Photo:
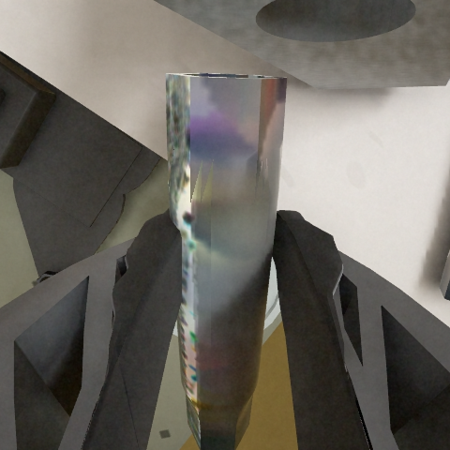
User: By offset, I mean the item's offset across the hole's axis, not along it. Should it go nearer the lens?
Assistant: No
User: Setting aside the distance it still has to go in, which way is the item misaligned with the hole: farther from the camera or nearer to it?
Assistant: Nearer
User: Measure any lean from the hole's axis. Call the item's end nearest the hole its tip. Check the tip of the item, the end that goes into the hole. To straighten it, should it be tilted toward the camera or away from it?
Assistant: Away from it
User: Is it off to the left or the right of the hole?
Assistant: left
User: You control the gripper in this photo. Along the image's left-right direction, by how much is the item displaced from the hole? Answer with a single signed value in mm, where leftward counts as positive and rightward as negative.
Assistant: +14.6 mm
